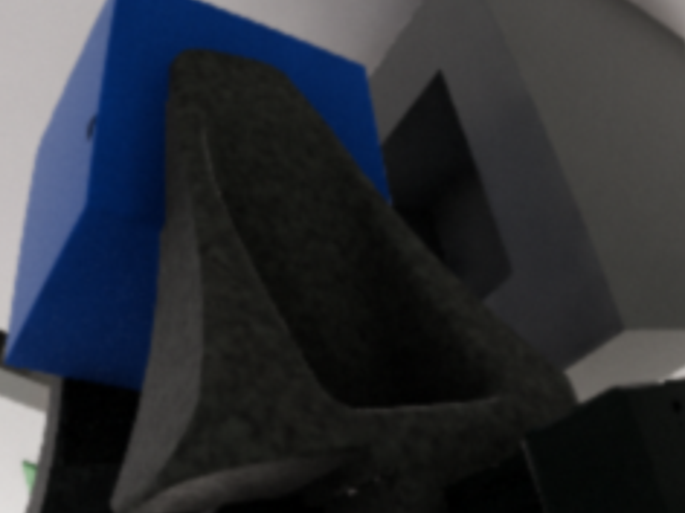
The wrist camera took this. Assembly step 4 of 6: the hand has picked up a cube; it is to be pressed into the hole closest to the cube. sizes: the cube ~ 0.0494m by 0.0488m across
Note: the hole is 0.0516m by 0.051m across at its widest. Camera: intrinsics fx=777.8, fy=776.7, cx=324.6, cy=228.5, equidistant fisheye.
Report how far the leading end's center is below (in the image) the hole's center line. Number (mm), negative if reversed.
4.2

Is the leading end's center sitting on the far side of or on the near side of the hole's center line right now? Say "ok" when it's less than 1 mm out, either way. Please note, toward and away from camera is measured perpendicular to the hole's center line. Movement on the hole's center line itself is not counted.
Near side

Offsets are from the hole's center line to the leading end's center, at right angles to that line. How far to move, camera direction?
13.7 mm away from the camera.

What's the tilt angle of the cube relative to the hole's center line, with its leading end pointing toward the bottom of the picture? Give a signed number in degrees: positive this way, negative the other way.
9.8

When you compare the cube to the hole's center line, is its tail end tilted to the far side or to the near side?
Near side

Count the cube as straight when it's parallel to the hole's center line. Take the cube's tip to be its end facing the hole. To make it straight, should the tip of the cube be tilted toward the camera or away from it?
The tip should be tilted 2.3° toward the camera.
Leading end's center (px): [312, 242]
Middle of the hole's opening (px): [411, 230]
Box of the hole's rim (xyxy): [339, 68, 513, 383]
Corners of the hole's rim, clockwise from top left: [440, 68], [513, 274], [382, 383], [339, 199]
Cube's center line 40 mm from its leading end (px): [107, 184]
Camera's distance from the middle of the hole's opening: 17.2 cm
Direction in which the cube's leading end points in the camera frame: [0.84, 0.25, 0.48]
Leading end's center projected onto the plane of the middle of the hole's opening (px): [445, 252]
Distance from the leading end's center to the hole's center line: 14.3 mm
